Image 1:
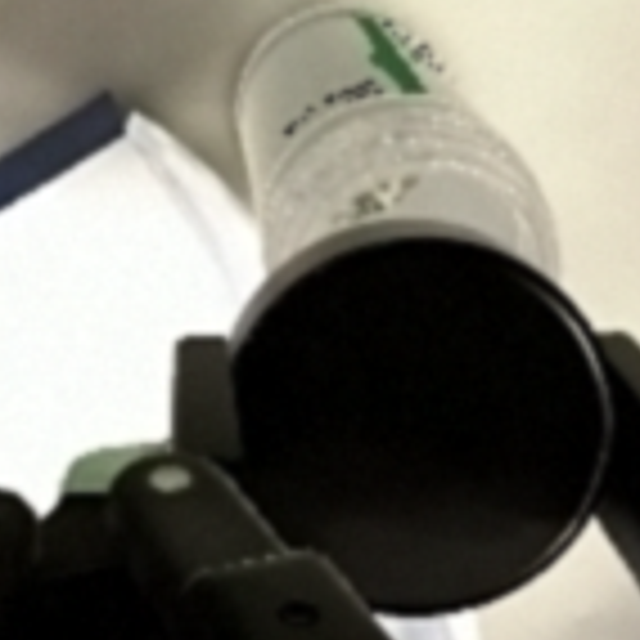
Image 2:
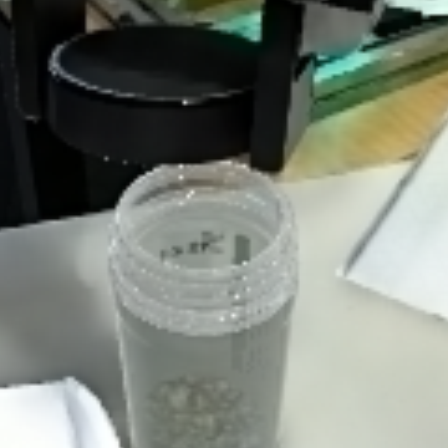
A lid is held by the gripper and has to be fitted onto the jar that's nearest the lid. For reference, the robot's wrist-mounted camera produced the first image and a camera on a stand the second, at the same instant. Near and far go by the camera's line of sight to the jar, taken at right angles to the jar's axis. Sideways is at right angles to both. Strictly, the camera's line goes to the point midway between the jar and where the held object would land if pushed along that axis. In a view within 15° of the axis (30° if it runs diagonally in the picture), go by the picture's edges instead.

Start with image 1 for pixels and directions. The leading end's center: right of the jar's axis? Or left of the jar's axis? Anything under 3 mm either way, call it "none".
Left
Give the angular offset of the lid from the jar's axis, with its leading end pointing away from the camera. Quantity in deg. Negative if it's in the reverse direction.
11.0
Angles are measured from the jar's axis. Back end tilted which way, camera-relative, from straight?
Toward the camera.
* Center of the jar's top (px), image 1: (425, 287)
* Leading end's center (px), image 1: (403, 400)
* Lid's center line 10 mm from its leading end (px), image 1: (416, 426)
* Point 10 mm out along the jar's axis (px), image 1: (438, 316)
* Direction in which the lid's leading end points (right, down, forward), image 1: [-0.02, -0.16, 0.99]
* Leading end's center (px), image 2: (163, 114)
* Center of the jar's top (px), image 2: (204, 212)
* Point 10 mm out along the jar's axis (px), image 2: (204, 179)
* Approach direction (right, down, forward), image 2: [-0.06, 0.76, 0.65]
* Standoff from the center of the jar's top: 28.2 mm
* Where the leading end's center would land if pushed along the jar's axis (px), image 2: (166, 212)
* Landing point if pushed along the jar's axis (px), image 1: (370, 307)
